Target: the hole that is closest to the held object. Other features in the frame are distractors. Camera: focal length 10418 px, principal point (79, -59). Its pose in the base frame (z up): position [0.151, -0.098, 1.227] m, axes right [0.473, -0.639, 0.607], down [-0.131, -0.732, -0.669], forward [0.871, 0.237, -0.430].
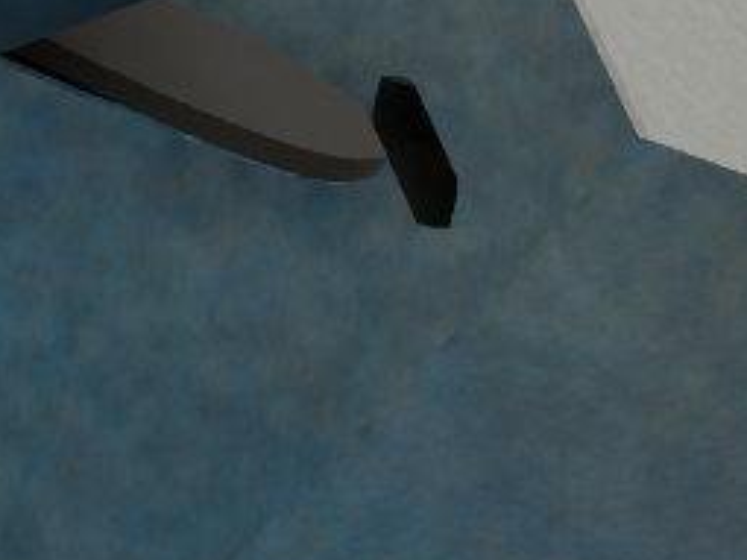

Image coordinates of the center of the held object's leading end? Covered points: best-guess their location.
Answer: (364, 144)
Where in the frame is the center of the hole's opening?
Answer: (414, 151)
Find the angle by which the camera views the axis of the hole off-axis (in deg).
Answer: 49°
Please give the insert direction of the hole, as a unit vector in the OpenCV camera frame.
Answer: [0.74, 0.27, 0.62]
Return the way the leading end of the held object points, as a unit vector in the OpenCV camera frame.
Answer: [0.69, 0.28, 0.67]
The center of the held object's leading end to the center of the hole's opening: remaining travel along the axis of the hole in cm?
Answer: 1.19 cm
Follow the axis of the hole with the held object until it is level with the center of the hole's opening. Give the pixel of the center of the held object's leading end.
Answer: (507, 195)
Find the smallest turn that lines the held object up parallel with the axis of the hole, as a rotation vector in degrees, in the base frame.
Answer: [-2, -3, -2]
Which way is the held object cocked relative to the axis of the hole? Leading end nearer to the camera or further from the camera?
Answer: Further
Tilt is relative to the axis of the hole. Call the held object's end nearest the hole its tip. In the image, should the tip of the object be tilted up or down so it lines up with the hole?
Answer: up
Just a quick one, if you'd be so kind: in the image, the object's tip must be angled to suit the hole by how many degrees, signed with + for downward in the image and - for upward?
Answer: -2°
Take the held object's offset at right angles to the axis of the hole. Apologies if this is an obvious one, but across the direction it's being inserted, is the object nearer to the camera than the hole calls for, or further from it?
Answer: nearer
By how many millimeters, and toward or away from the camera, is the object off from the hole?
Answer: 9.3 mm toward the camera.
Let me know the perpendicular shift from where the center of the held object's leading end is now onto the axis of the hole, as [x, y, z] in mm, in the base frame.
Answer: [4.2, 6.9, -4.7]
